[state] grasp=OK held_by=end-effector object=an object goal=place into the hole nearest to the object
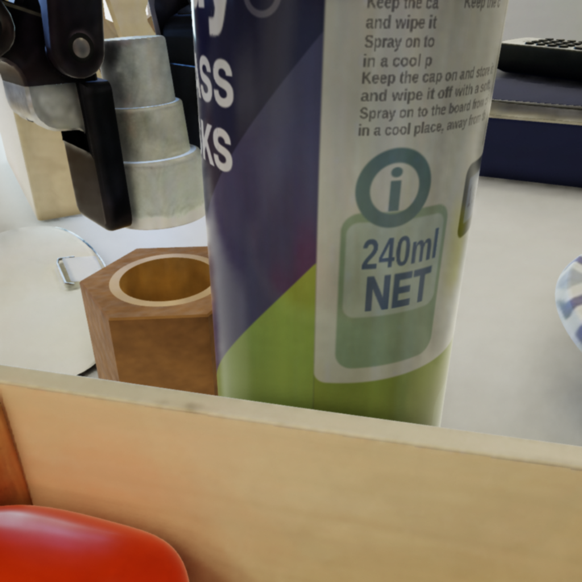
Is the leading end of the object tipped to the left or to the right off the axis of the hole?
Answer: Right

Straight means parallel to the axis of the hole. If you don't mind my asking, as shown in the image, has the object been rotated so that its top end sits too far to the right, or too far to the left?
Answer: Its top end sits 2° too far to the left.

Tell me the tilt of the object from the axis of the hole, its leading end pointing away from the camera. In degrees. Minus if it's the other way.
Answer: -3

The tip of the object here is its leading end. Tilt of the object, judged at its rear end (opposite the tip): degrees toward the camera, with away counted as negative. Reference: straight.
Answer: -3°
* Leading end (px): (162, 213)
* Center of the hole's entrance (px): (168, 277)
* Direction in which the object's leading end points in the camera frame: [0.06, 0.89, 0.45]
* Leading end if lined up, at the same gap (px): (160, 213)
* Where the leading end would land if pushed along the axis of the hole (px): (169, 278)
